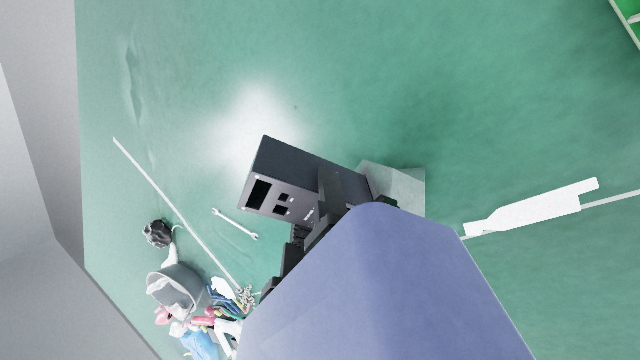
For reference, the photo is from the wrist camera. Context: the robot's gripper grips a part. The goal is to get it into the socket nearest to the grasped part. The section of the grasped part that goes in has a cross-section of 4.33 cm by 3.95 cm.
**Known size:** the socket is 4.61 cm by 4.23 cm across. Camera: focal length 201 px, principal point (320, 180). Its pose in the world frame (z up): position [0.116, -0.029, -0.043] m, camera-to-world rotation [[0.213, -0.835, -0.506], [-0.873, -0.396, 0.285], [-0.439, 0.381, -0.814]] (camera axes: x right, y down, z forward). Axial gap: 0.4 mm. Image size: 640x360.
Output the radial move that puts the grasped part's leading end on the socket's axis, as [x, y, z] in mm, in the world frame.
[-0.4, 1.5, -2.1]
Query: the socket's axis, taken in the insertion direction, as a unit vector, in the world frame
[-0.26, -0.80, -0.54]
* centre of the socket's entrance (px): (356, 205)
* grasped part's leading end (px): (356, 206)
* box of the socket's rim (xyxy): [340, 173, 377, 239]
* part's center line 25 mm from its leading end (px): (333, 198)
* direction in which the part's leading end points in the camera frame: [0.88, 0.32, 0.35]
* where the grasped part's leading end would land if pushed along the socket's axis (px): (357, 206)
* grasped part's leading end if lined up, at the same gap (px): (355, 204)
